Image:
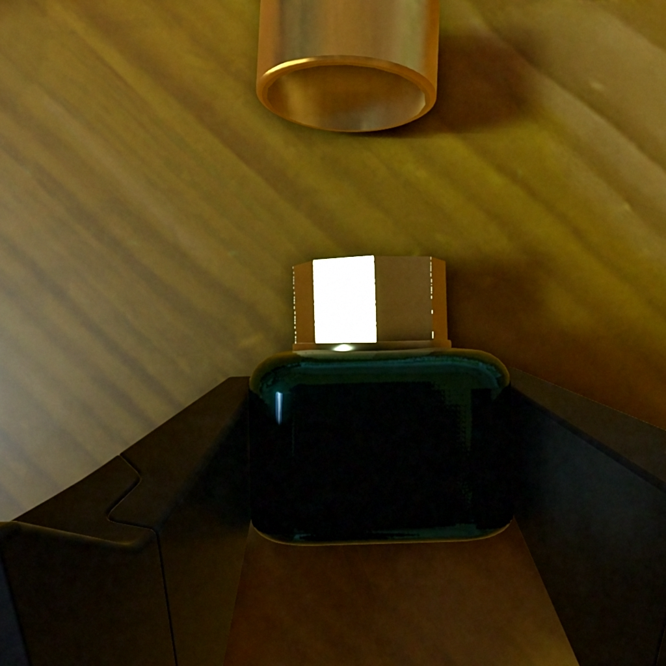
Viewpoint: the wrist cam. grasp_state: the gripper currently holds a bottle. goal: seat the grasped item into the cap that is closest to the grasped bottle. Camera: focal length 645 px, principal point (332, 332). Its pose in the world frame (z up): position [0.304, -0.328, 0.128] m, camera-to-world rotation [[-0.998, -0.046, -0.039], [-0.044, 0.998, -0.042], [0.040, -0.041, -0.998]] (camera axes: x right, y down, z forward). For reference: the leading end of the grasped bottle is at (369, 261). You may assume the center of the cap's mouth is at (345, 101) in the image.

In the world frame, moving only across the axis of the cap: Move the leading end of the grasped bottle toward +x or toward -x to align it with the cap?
+x
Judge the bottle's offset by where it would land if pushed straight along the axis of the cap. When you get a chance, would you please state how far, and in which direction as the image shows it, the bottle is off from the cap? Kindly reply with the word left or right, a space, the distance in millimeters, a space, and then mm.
right 5.1 mm
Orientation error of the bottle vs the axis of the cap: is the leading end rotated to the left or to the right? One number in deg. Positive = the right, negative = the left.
-4
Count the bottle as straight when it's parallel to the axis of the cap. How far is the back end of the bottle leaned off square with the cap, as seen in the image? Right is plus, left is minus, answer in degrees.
4°
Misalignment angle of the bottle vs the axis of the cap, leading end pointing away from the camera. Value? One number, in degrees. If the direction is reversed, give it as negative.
-2
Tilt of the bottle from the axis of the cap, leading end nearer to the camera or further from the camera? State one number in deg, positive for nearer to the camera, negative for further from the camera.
+2
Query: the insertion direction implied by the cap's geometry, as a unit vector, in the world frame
[0.00, -1.00, -0.01]
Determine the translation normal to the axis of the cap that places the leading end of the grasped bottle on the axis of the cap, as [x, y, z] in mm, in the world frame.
[5.1, 0.0, -0.1]
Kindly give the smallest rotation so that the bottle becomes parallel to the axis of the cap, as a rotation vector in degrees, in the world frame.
[2, 0, -4]
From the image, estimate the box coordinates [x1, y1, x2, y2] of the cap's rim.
[266, 65, 424, 129]
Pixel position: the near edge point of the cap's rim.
(345, 64)
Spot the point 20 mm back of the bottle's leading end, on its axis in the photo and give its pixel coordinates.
(371, 380)
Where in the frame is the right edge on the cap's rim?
(425, 103)
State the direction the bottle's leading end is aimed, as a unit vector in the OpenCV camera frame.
[-0.02, -1.00, 0.01]
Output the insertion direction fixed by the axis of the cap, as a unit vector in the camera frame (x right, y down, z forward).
[0.04, -1.00, 0.05]
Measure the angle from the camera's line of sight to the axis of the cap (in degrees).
67
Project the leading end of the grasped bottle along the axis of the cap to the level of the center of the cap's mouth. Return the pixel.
(375, 102)
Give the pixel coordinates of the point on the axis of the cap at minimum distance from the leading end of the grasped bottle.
(338, 260)
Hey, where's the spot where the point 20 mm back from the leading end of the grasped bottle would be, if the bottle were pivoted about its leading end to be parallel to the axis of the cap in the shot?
(364, 380)
